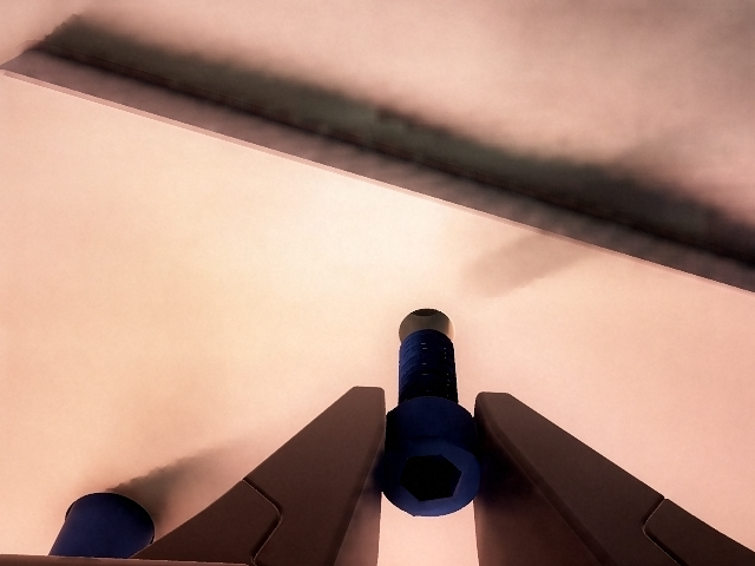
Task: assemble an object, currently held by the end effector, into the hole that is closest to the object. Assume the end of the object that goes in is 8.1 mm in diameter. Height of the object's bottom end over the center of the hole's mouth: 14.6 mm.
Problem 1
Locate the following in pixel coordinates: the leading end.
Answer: (426, 350)
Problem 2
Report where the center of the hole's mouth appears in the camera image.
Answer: (426, 333)
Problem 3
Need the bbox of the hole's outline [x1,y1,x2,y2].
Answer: [399, 309, 453, 356]
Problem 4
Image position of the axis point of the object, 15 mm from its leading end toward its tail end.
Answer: (428, 410)
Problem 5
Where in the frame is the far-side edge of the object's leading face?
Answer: (427, 373)
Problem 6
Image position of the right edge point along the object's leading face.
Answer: (454, 349)
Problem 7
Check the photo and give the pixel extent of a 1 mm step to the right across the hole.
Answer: 6.0
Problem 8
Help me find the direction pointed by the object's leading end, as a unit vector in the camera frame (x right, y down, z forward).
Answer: [0.03, -0.46, 0.89]
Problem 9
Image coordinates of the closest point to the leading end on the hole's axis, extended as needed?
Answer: (429, 381)
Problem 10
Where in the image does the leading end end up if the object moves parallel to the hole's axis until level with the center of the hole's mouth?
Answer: (423, 304)
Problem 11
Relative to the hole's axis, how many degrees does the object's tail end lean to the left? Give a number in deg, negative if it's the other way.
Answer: 1
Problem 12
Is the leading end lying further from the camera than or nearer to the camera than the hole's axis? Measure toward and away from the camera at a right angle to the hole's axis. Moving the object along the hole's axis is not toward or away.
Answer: nearer
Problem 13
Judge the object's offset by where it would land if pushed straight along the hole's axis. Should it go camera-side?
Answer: No.
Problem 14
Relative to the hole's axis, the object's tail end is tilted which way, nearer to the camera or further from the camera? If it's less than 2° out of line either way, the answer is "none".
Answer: none
